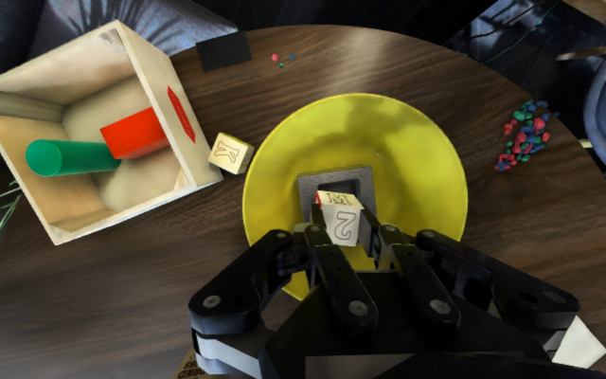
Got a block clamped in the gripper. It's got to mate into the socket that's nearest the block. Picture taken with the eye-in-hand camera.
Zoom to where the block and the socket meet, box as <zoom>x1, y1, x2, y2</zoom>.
<zoom>290, 140, 400, 250</zoom>
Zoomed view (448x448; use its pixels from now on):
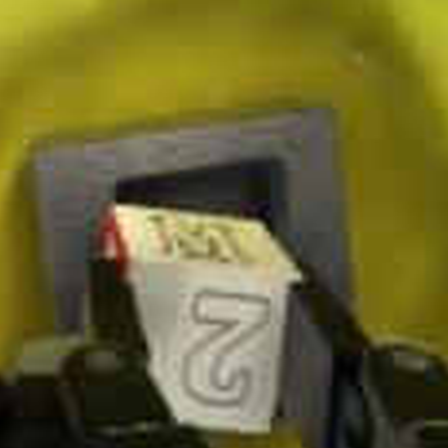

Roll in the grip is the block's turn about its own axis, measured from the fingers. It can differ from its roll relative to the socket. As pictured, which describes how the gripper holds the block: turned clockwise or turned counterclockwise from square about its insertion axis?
It's held turned clockwise from square.

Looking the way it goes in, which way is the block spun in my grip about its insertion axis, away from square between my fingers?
Clockwise

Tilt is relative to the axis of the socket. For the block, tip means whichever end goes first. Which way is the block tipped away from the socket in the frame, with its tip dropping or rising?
rising

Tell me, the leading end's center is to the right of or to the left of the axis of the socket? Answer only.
Left

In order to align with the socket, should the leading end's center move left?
No

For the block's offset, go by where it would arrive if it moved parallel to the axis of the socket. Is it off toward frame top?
No

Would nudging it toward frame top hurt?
No

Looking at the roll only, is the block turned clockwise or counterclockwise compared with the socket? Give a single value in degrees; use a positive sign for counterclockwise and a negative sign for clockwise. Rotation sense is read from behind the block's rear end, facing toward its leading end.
-16

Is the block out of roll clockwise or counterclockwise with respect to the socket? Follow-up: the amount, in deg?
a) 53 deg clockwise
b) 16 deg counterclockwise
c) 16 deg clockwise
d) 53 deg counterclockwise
c

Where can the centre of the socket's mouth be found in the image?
(207, 248)

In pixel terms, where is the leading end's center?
(173, 281)

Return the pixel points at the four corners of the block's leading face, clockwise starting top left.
(108, 202), (264, 221), (236, 356), (85, 340)

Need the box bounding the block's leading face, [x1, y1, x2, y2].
[85, 202, 264, 356]

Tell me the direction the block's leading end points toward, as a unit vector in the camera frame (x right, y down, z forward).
[-0.04, -0.28, 0.96]

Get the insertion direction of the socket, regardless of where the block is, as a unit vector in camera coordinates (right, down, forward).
[0.01, -0.15, 0.99]

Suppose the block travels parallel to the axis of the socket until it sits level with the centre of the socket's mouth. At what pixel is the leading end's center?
(165, 265)

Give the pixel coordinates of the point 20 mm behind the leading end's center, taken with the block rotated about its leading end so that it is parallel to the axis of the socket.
(187, 307)

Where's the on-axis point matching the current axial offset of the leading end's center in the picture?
(219, 263)
